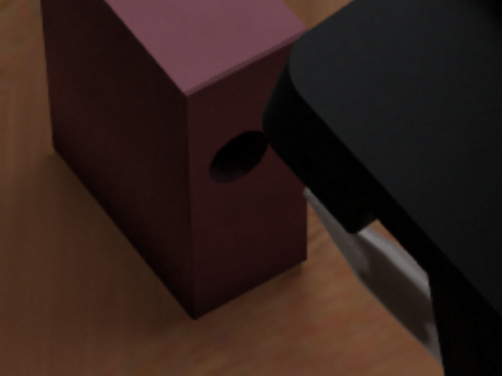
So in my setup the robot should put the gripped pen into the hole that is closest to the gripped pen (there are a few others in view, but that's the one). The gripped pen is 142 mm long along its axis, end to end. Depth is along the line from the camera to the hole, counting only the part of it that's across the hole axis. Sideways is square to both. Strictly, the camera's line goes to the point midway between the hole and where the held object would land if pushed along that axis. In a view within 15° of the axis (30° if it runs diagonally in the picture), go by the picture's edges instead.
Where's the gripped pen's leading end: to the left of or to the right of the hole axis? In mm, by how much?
right, 4.3 mm
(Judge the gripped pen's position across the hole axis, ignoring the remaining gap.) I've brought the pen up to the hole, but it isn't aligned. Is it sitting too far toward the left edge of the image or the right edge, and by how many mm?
The right edge, 4.3 mm
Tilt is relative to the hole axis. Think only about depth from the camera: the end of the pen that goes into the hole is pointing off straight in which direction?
Toward the camera
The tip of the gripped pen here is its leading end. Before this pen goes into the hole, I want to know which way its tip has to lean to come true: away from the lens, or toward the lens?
Away from the lens
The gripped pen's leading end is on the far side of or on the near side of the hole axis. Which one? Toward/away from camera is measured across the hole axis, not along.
near side
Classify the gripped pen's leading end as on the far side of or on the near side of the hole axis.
near side
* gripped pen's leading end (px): (304, 190)
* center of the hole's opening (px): (238, 157)
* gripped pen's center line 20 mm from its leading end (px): (399, 284)
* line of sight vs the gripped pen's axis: 73°
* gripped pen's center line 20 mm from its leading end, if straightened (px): (384, 282)
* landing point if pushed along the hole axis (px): (246, 122)
